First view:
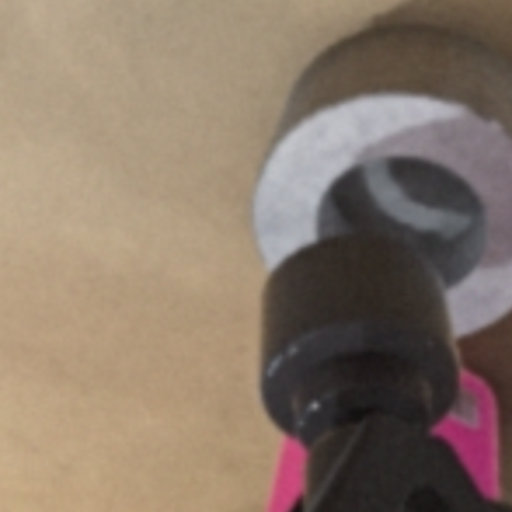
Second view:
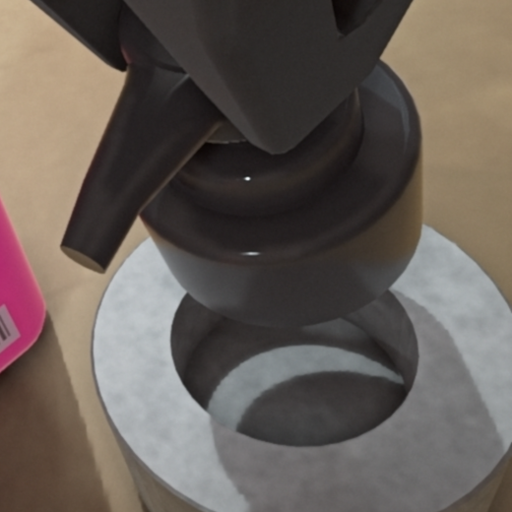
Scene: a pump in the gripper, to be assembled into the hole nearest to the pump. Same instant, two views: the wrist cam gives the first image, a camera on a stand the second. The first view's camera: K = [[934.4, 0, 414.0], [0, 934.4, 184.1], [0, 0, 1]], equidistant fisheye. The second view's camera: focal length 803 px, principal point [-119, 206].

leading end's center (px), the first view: [353, 306]
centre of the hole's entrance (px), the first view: [401, 231]
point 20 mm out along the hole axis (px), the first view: [394, 290]
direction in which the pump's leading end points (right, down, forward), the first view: [-0.11, -0.59, 0.80]
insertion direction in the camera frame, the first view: [0.05, -0.52, 0.85]
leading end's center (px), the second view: [279, 215]
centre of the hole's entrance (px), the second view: [286, 340]
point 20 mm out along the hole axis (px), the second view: [283, 273]
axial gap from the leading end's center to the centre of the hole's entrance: 24 mm
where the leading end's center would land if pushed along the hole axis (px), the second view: [284, 300]
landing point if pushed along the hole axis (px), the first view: [365, 234]
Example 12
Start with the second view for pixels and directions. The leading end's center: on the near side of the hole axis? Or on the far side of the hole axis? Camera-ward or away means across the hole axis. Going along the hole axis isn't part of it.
far side
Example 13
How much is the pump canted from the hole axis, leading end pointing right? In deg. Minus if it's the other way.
5.7
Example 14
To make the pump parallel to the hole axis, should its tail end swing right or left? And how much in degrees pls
5.7 degrees right
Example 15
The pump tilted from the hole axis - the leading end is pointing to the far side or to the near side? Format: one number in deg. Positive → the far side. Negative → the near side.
8.8
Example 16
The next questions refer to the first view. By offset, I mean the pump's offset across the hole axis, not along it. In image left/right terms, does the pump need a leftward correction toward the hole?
No
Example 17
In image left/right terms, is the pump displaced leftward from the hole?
Yes
